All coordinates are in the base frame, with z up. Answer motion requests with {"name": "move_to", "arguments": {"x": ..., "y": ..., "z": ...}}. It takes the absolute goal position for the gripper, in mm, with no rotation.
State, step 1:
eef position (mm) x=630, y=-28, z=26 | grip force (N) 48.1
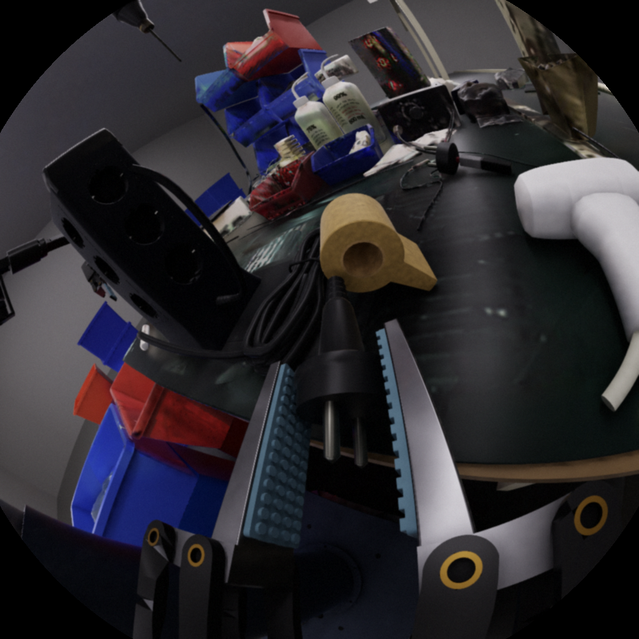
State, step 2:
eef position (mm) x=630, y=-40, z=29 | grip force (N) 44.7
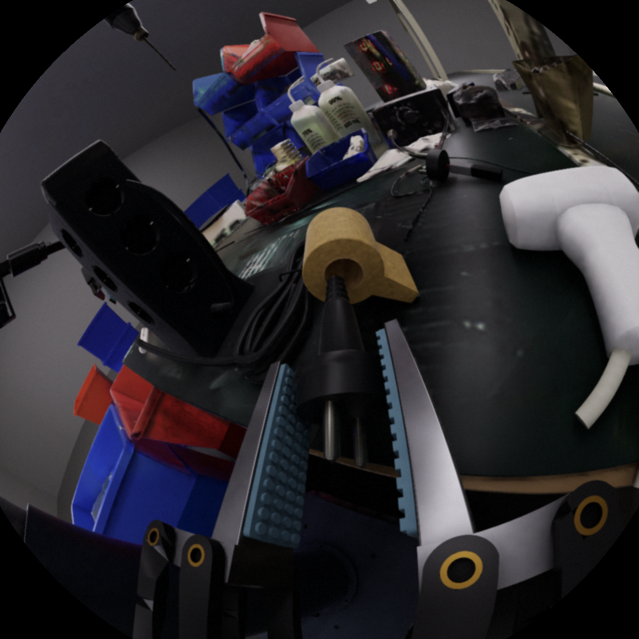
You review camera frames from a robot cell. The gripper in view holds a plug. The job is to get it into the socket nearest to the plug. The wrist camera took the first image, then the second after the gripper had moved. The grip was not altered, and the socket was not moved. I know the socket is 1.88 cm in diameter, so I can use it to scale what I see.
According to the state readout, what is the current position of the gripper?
x=630, y=-40, z=29

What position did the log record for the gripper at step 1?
x=630, y=-28, z=26
